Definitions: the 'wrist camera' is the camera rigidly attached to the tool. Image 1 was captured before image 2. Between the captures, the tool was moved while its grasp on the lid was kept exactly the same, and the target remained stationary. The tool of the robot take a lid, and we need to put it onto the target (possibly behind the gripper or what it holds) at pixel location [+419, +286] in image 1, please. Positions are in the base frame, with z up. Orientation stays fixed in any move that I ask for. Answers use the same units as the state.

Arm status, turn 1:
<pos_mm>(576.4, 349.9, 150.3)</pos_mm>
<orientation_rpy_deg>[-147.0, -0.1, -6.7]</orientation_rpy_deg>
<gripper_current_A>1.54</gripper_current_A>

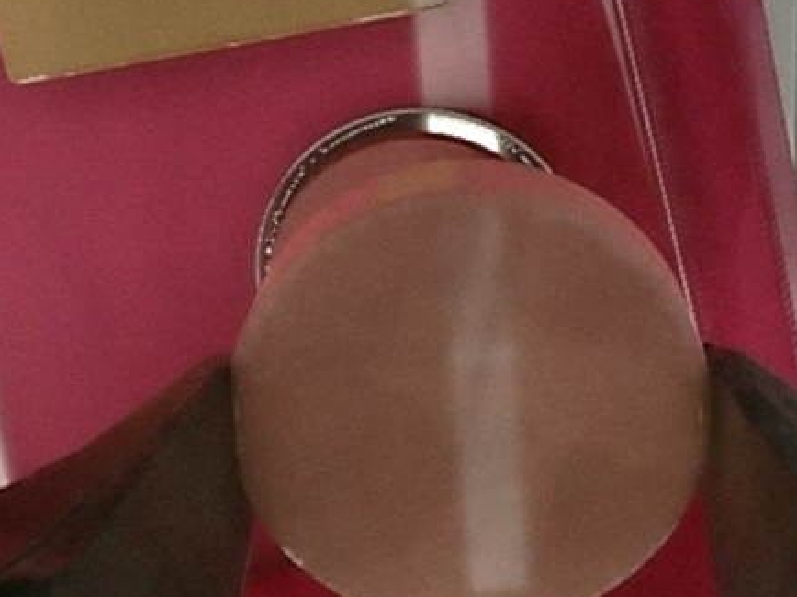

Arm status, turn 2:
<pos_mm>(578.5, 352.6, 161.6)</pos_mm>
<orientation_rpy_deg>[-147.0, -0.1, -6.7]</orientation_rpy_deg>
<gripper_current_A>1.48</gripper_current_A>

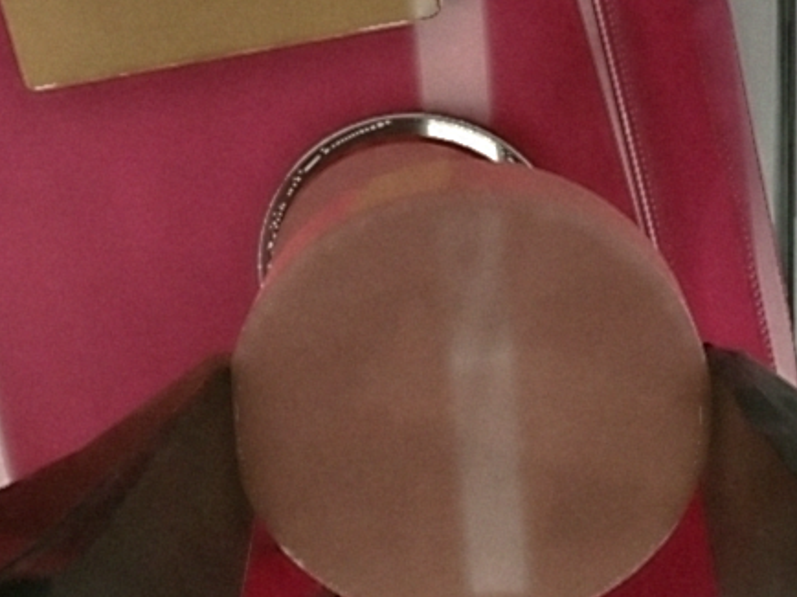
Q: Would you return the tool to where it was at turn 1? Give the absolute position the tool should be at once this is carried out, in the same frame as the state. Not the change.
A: (576.4, 349.9, 150.3)
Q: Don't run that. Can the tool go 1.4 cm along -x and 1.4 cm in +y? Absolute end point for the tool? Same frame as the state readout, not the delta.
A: (564.5, 366.6, 161.6)
